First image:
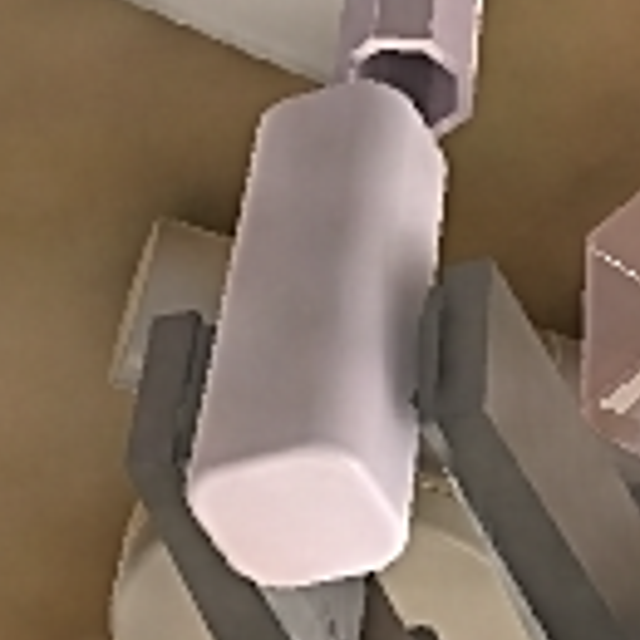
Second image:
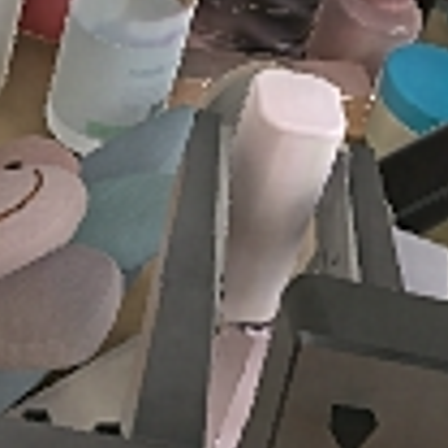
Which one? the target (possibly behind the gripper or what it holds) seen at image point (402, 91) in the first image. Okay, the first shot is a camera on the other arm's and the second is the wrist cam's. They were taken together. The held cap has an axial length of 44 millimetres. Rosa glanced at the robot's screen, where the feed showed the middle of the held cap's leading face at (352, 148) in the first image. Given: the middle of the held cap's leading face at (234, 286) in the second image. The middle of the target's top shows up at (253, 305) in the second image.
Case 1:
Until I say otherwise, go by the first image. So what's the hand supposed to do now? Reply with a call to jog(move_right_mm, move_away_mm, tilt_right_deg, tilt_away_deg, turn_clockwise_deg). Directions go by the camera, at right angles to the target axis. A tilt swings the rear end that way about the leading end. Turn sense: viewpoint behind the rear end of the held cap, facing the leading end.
jog(4.1, -3.4, 0, 1, 0)
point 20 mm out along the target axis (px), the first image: (383, 243)
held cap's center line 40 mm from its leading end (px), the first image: (300, 487)
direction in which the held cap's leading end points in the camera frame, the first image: [0.11, -0.54, 0.84]
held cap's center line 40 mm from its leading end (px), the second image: (294, 114)
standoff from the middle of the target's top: 5 mm
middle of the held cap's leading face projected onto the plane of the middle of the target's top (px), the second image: (226, 306)
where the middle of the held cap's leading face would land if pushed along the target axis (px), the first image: (357, 110)
